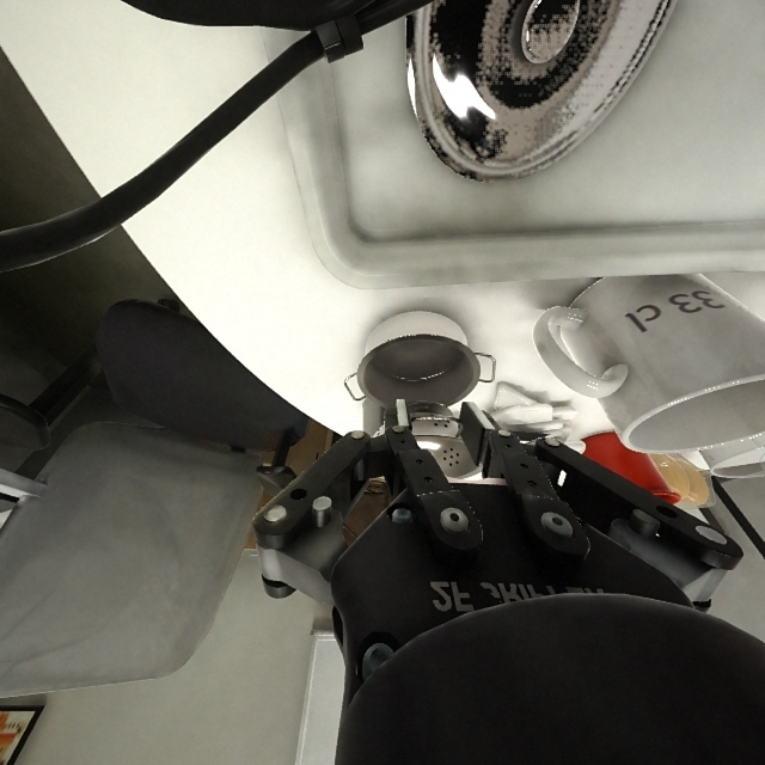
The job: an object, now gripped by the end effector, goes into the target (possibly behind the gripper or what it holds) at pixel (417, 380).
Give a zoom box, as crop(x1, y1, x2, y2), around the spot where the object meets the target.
crop(310, 310, 490, 490)
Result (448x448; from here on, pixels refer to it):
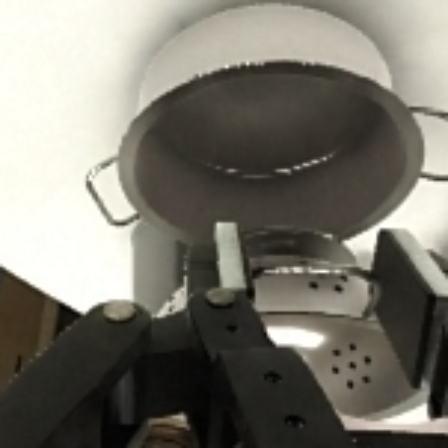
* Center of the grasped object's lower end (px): (274, 270)
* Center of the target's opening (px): (267, 176)
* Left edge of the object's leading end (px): (194, 273)
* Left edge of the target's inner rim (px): (134, 186)
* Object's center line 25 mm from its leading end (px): (277, 338)
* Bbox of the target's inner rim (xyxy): [131, 74, 408, 250]
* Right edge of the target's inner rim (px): (408, 166)
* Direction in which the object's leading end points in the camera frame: [0.04, -0.80, 0.60]
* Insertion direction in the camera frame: [0.03, -0.78, 0.63]
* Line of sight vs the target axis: 51 degrees
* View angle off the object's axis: 61 degrees
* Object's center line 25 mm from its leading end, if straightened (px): (278, 337)
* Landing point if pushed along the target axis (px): (271, 225)
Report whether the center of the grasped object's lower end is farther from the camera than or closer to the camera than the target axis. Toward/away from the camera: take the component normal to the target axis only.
Farther
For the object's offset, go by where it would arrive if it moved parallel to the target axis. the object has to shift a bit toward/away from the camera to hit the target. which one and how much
toward, 28.3 mm
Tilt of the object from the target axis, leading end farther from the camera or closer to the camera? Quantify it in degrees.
Closer, 2 degrees
